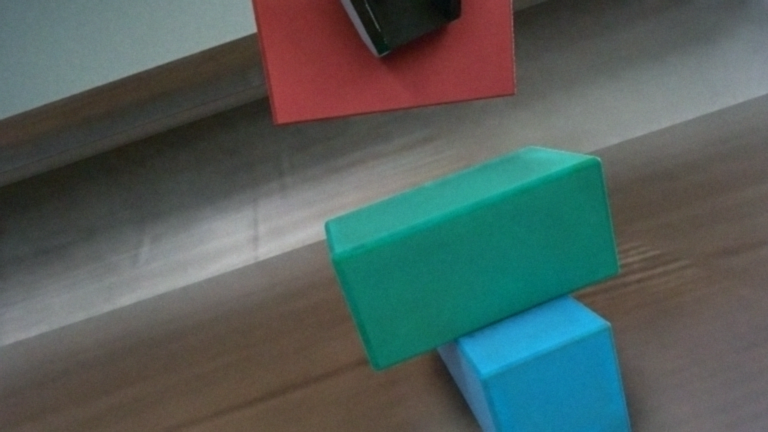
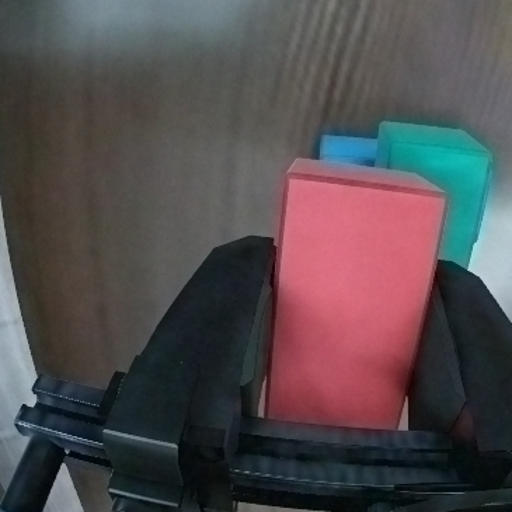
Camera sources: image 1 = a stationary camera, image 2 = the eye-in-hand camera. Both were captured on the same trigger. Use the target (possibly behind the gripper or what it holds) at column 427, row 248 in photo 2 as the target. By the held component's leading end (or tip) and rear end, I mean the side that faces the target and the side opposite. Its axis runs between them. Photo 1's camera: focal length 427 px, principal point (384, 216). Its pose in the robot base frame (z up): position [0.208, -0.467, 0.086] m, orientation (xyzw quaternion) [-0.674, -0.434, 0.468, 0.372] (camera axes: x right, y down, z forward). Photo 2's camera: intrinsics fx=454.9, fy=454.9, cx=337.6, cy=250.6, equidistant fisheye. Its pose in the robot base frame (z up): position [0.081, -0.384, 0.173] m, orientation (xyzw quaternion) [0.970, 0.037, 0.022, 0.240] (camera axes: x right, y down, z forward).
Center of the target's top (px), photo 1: (447, 191)
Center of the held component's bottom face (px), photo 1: (390, 110)
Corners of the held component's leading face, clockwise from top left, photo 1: (274, 126), (285, 123), (478, 98), (517, 94)
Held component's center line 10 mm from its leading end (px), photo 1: (386, 72)
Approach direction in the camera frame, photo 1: [0.31, 0.91, 0.29]
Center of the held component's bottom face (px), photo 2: (339, 287)
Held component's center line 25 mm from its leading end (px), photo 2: (343, 333)
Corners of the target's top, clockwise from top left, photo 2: (390, 141), (495, 153), (453, 332), (365, 329)
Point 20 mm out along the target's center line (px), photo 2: (442, 284)
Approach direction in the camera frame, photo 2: [-0.03, -0.47, 0.88]
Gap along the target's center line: 20.2 mm
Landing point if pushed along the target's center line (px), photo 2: (337, 249)
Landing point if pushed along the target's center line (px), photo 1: (411, 177)

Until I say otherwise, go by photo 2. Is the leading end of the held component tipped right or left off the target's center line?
Left

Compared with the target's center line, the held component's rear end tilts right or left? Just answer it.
Right

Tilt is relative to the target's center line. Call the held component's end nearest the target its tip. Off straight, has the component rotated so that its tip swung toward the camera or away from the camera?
Away from the camera

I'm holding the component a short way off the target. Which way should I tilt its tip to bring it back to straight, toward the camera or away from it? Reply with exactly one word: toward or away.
toward

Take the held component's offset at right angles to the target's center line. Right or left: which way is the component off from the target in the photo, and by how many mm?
Left, 25.1 mm

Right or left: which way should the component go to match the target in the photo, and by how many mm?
Right, 25.1 mm

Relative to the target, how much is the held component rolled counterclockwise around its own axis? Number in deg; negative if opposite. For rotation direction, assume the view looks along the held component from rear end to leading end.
-3

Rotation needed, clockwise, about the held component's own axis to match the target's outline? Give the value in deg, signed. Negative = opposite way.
-3
